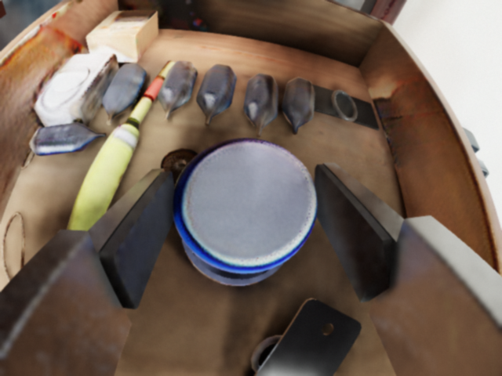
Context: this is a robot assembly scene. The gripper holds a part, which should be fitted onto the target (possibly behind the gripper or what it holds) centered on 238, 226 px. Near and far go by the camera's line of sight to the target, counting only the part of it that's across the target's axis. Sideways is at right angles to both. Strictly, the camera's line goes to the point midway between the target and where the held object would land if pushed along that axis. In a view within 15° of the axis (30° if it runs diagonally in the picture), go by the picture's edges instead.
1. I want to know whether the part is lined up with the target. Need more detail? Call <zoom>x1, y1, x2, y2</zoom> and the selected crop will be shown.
<zoom>100, 110, 310, 320</zoom>
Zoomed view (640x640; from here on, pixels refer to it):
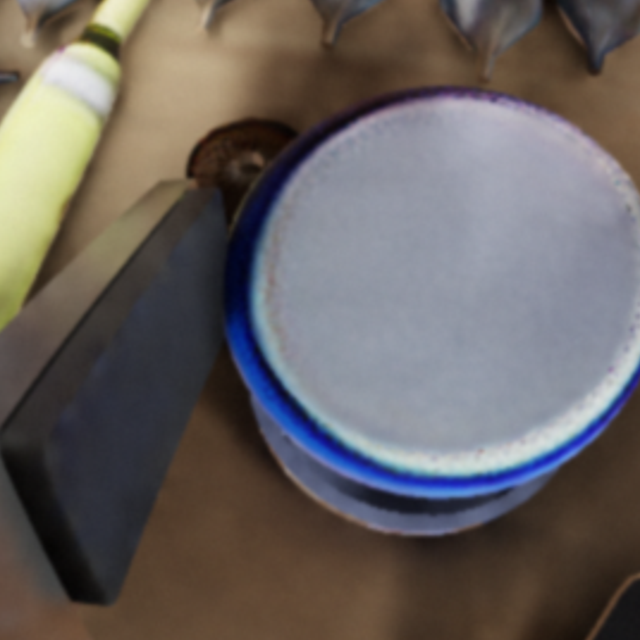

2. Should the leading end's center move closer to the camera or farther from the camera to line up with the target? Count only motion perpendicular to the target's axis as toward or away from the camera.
closer

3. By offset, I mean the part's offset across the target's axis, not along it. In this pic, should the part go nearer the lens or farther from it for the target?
Nearer

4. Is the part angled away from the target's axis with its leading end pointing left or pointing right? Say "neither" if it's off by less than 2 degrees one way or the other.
right

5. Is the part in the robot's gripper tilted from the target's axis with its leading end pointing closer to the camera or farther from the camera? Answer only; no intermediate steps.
farther

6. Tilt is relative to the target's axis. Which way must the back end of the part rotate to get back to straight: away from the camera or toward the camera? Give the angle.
Away from the camera, 4°
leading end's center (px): (442, 283)
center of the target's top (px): (423, 355)
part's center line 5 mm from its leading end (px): (441, 263)
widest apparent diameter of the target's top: 351 px
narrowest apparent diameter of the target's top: 326 px
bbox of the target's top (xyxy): [245, 202, 592, 532]
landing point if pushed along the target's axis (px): (421, 336)
